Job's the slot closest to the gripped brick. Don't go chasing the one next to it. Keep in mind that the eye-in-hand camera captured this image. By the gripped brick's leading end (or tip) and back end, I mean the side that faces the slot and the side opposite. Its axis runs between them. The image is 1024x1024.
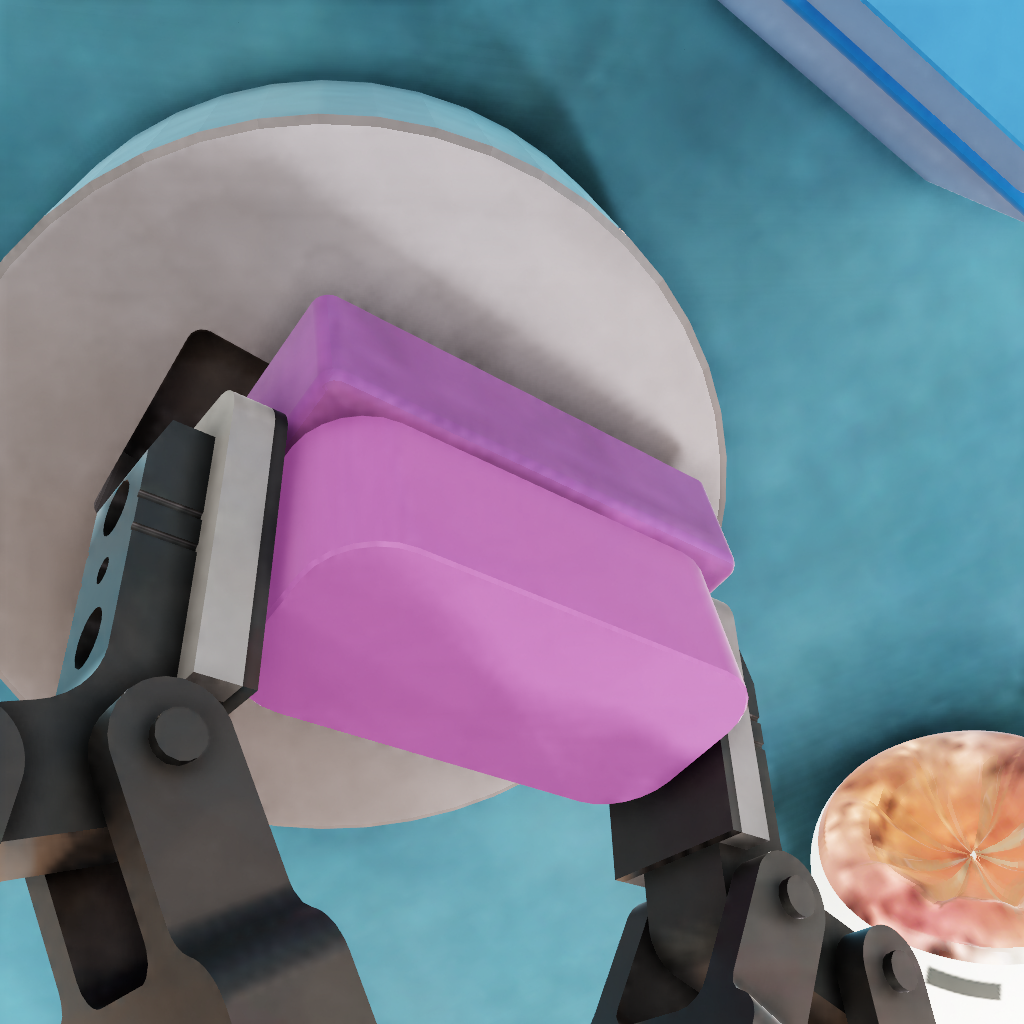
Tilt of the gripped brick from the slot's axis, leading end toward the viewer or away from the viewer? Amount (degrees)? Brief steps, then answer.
Leading end at (466, 476)
30 mm back along its center line: (498, 638)
If it were straight, that would be at (491, 583)
The difference has a component of 61.3 px away from the viewer
At about 7.16 px/mm, that's 61.3 / 7.16 = 8.6 mm
Its back end leans asin(8.6 / 30) = 17° that way, so its leading end points toward the viewer
Answer: 17° toward
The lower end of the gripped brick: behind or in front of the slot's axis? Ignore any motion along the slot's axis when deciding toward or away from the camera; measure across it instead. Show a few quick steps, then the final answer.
Leading end at (466, 476), slot at (345, 525)
Gap along the axis ≈ 9.7 mm
Pushed straight in, it lands at (459, 449)
Its miss has a component of 62.9 px toward the viewer
Scale that way ≈ 6.09 px/mm
Offset = 62.9 / 6.09 = 10.3 mm
Answer: In front
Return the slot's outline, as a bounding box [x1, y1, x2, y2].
[88, 323, 585, 692]
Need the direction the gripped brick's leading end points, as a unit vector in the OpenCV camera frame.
[-0.16, -0.68, 0.72]
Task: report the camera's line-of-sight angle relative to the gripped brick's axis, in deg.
42
